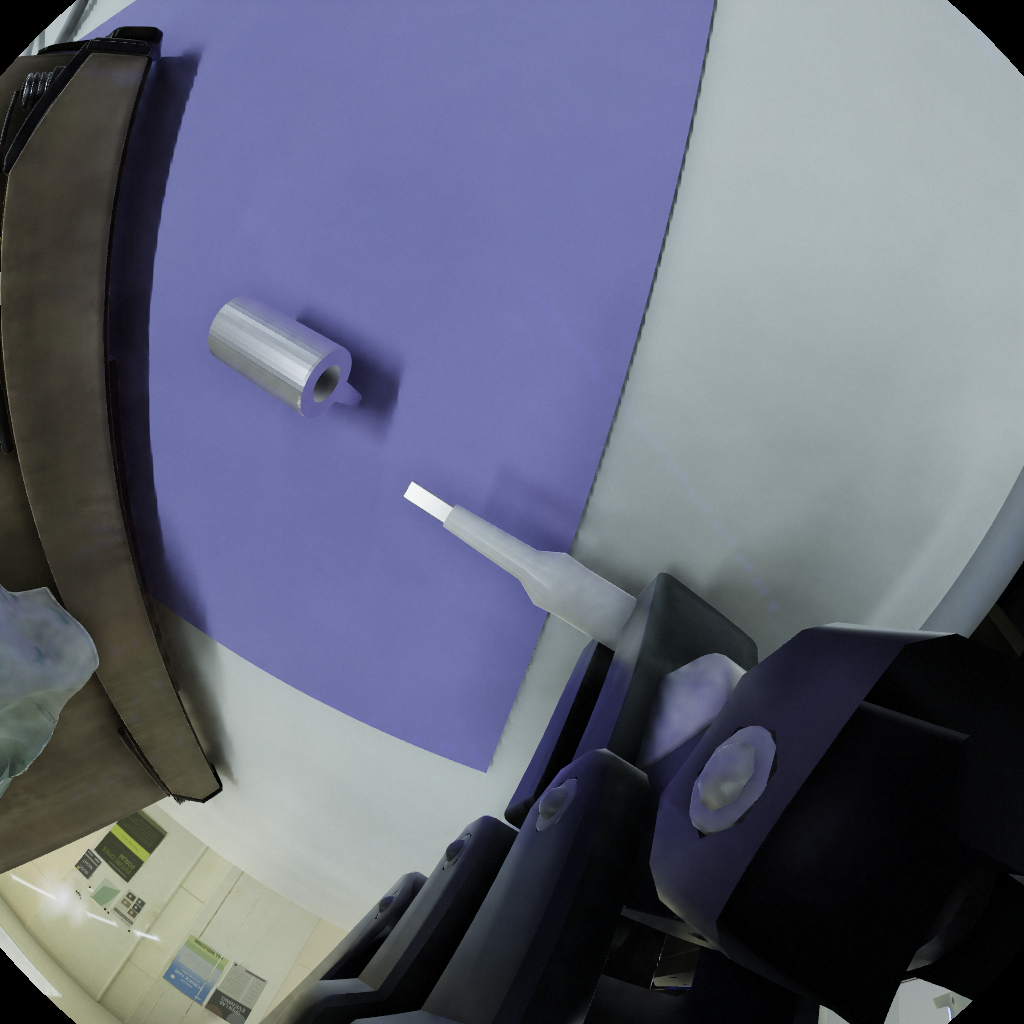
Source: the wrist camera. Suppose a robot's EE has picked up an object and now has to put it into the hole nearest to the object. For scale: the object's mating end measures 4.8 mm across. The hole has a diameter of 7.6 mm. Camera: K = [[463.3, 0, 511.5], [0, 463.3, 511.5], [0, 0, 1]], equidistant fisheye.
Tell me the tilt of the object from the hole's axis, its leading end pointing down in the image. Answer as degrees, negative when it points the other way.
0
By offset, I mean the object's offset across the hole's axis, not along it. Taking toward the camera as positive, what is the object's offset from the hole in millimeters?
6.7 mm
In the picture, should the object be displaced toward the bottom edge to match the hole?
No
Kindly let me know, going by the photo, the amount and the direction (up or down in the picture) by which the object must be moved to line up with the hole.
Up, 7.5 mm
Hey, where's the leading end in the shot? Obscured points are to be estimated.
(408, 488)
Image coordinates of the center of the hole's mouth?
(326, 383)
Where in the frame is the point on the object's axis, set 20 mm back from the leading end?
(518, 558)
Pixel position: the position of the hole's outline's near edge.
(318, 377)
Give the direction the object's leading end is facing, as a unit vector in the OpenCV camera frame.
[-0.84, -0.53, 0.02]
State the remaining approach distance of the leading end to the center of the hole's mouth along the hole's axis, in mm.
25.2 mm
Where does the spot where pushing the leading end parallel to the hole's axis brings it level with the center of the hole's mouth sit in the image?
(288, 410)
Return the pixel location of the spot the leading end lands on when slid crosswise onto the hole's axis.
(440, 453)
